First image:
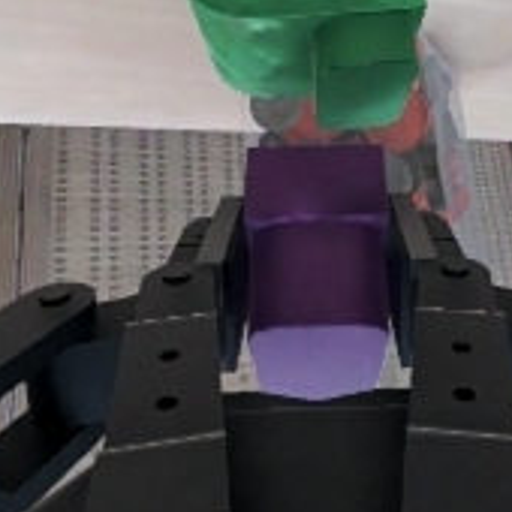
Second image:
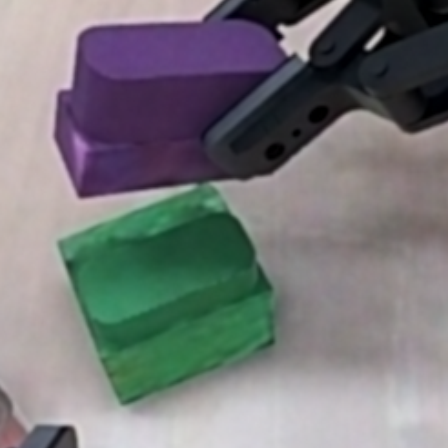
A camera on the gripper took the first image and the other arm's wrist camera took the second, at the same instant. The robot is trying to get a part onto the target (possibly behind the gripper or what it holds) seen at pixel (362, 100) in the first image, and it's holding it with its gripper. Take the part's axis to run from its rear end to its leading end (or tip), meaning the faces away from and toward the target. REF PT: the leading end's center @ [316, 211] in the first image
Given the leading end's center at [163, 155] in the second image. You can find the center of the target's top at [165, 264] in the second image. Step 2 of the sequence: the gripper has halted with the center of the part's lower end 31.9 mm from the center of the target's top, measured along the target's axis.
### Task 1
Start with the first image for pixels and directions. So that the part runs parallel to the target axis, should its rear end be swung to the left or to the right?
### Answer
right
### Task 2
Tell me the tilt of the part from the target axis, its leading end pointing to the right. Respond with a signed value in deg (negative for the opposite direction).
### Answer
3
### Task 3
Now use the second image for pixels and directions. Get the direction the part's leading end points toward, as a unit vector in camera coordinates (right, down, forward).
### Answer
[-0.25, 0.65, 0.72]
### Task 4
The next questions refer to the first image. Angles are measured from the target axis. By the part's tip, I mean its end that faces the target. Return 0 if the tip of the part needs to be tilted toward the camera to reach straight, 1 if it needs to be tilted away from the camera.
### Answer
0
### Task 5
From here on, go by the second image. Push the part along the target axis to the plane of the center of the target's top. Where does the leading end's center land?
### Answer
[175, 217]
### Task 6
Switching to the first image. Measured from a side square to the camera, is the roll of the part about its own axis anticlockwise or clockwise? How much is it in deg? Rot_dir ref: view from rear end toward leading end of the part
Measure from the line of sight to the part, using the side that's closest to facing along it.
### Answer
0 degrees
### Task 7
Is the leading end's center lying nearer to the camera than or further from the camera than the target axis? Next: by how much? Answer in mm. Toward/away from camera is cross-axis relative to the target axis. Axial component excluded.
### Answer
nearer, 11 mm
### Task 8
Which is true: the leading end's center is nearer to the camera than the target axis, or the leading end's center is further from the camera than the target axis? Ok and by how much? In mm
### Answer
nearer, 11 mm
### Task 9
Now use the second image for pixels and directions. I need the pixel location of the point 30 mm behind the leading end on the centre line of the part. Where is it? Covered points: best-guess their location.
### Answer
[180, 73]
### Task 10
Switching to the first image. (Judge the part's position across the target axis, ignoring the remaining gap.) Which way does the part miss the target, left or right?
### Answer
left
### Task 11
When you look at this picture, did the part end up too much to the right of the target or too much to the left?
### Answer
left
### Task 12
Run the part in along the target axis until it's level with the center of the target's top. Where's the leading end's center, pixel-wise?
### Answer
[305, 94]
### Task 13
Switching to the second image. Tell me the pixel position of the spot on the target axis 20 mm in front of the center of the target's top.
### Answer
[157, 228]
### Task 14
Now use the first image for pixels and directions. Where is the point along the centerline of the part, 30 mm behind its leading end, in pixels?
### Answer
[318, 328]
